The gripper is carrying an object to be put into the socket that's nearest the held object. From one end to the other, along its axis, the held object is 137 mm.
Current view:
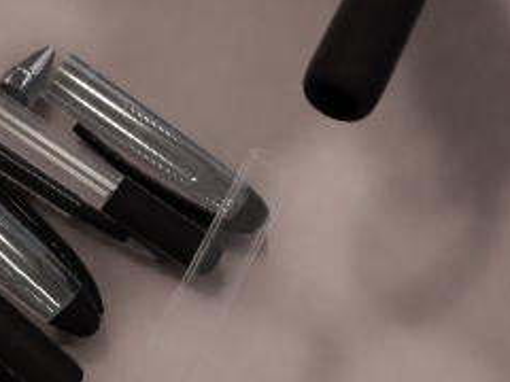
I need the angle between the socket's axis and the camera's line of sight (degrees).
61°
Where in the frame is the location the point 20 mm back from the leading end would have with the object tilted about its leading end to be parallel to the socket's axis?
(187, 329)
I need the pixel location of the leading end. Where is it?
(273, 161)
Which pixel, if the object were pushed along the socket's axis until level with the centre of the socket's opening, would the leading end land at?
(314, 82)
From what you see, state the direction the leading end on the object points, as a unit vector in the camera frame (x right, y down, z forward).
[0.45, -0.88, 0.18]
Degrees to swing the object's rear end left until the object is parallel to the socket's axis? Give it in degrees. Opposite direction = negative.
0
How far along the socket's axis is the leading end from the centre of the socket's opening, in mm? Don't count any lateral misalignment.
11 mm
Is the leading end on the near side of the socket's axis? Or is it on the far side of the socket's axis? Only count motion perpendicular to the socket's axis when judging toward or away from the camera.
near side
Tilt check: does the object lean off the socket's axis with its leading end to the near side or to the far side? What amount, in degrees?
near side, 8°
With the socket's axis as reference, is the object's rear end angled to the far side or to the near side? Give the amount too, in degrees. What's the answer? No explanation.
far side, 8°
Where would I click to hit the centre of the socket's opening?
(335, 100)
